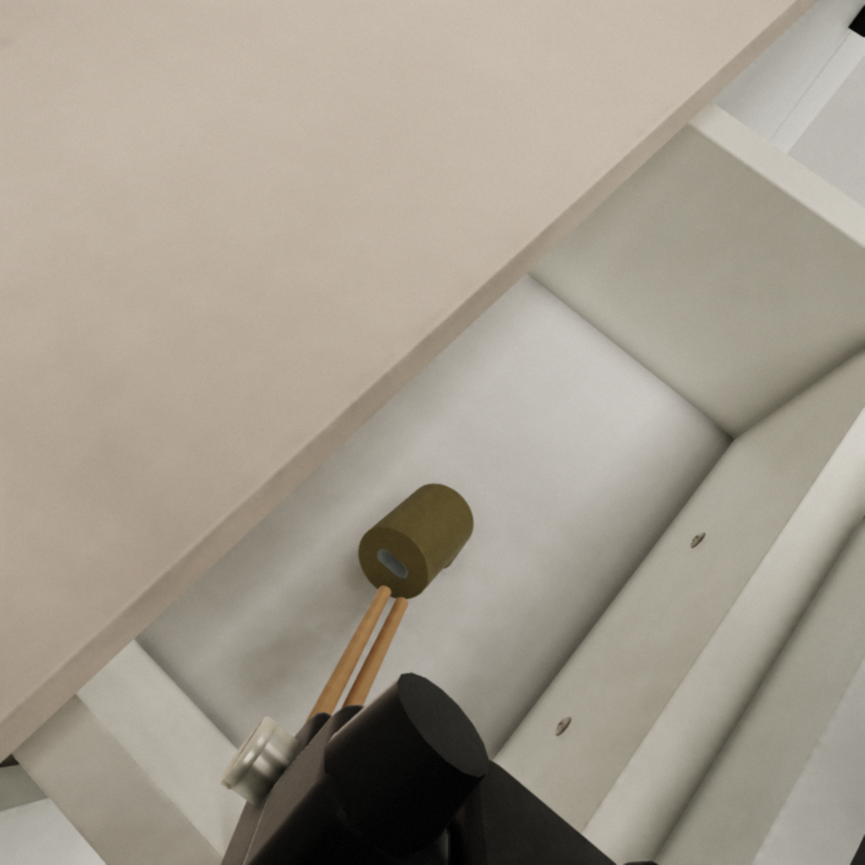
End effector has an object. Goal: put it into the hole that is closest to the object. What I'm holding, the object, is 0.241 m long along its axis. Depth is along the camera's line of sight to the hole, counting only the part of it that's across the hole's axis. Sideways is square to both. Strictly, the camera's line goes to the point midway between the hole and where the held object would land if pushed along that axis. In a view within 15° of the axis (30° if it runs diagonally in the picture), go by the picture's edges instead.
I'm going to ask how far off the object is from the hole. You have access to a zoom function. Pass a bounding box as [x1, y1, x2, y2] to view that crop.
[290, 500, 460, 670]
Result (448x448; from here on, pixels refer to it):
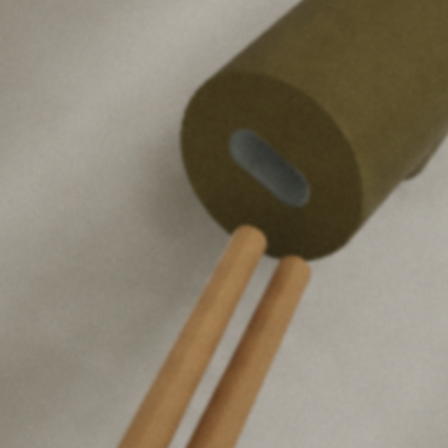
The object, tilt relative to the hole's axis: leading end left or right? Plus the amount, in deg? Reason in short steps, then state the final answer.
Leading end at [274, 250]
30 mm back along its center line: [196, 407]
If it were straight, that would be at [153, 379]
The difference has a component of 50.6 px right
At about 8.29 px/mm, that's 50.6 / 8.29 = 6.1 mm
Its tail end leans asin(6.1 / 30) = 12° that way, so its leading end points left
Answer: Left, 12°
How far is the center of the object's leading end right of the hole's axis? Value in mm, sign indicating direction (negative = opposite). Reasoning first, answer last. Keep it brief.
Leading end at [274, 250], hole at [269, 168]
Gap along the axis ≈ 12.9 mm
Pushed straight in, it lands at [319, 202]
Its miss has a component of 59.8 px right
Scale that way ≈ 7.03 px/mm
Offset = 59.8 / 7.03 = 8.5 mm
Answer: +8.5
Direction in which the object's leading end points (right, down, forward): [0.27, -0.43, 0.86]
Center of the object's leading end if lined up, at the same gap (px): [222, 213]
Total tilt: 12°
